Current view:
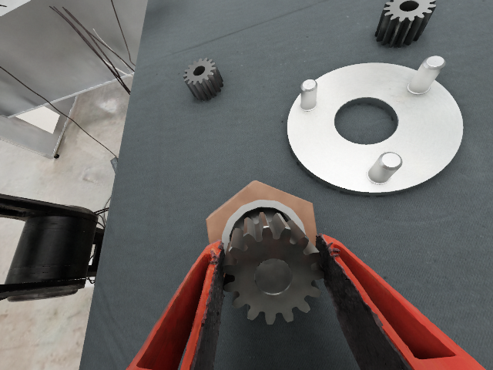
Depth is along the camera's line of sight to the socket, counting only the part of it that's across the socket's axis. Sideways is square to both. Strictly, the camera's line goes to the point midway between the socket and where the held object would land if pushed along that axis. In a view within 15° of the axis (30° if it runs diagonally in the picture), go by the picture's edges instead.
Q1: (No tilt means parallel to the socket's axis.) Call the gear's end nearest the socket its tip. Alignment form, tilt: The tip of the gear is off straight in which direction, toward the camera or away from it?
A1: The tip is off straight by 3° toward the camera.
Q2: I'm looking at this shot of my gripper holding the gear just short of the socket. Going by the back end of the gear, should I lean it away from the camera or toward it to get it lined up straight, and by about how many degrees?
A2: Toward the camera, 3°
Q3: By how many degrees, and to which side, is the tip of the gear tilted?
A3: 6° to the right
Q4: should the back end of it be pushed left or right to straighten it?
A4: right
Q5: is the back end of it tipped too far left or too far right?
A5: left
